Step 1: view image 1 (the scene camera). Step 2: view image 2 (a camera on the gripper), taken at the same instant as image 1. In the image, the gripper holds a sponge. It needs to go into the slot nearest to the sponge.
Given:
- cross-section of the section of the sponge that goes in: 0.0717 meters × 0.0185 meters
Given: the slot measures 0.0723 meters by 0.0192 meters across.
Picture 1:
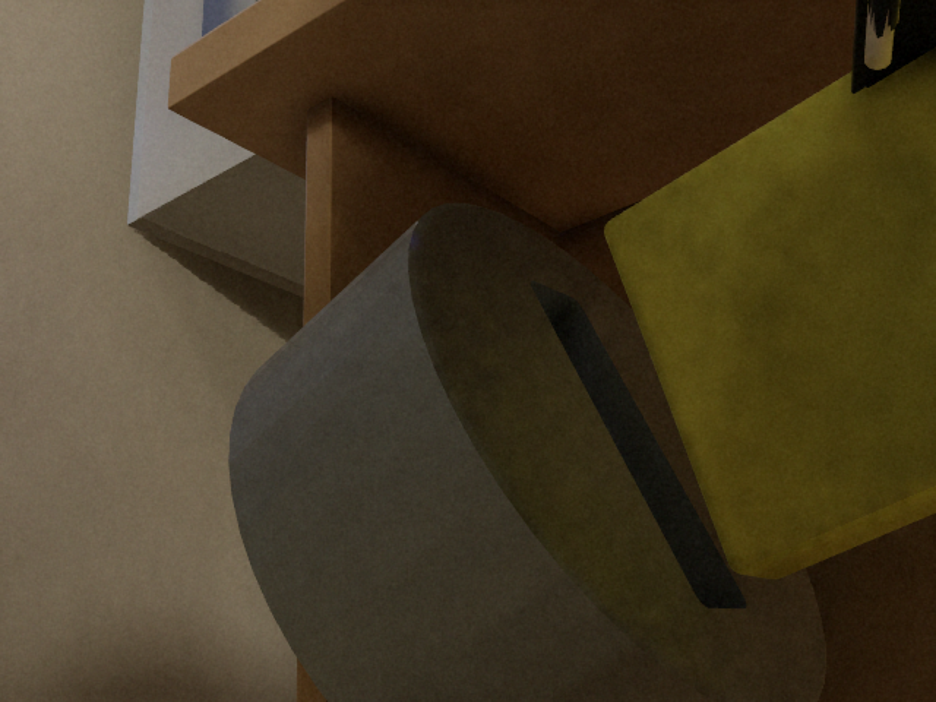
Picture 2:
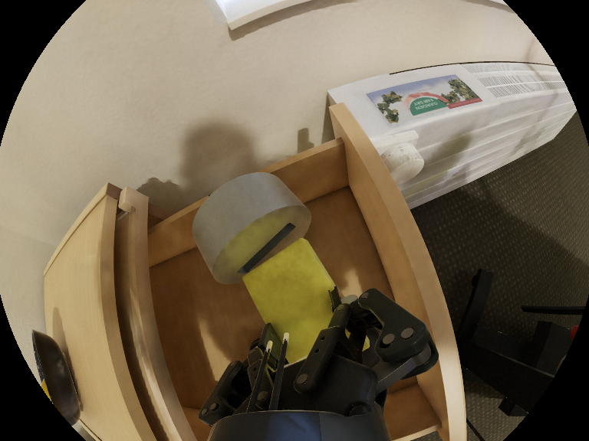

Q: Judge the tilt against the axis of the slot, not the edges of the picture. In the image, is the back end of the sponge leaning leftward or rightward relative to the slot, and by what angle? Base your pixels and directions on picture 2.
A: Leftward, 8°
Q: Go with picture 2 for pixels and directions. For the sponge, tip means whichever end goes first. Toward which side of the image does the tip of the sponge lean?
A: Right
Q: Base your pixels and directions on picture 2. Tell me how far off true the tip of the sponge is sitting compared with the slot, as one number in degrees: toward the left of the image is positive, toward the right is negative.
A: -8°
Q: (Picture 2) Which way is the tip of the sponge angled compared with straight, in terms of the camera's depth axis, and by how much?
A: Toward the camera, 5°
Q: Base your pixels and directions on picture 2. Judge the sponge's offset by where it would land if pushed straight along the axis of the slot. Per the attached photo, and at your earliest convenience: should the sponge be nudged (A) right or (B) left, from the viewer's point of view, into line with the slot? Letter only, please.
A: B
